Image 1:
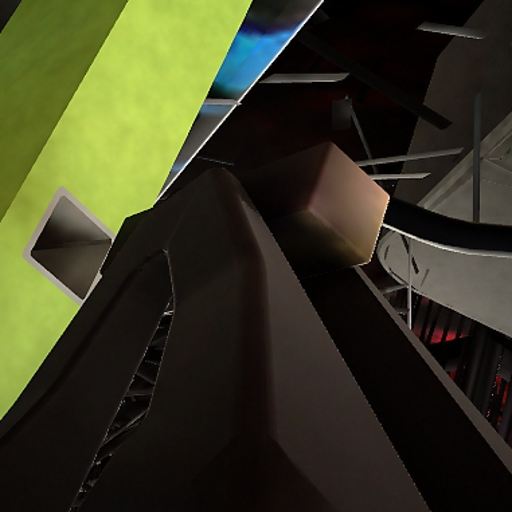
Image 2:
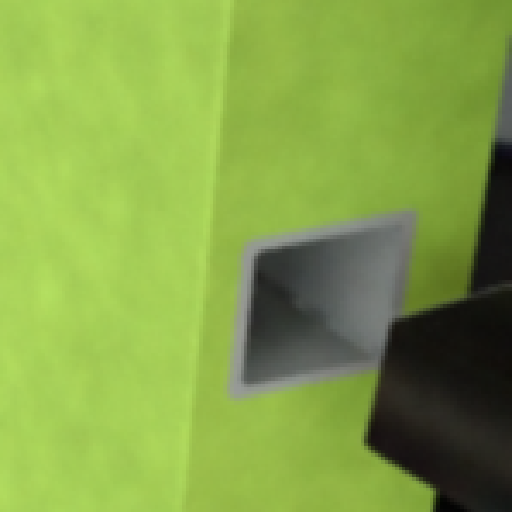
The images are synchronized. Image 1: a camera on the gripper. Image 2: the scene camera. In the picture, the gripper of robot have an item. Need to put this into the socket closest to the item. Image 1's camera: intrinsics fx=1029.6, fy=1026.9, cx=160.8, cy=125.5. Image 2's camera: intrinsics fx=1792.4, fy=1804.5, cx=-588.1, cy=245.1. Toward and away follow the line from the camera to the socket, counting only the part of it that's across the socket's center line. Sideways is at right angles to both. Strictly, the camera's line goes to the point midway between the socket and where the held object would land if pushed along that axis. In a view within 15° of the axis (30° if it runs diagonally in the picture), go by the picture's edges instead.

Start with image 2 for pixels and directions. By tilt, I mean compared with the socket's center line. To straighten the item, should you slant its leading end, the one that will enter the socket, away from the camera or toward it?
away
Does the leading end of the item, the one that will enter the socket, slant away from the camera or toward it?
toward
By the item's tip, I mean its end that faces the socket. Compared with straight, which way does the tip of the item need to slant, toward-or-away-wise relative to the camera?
Away from the camera
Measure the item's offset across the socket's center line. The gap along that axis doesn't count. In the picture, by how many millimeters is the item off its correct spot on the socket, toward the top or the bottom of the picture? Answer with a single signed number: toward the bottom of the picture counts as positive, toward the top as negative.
-0.6 mm
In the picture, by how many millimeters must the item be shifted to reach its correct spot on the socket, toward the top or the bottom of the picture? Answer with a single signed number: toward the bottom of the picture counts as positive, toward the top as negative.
+0.6 mm
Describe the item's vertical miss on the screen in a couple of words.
Too far up
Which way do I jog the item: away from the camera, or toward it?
away
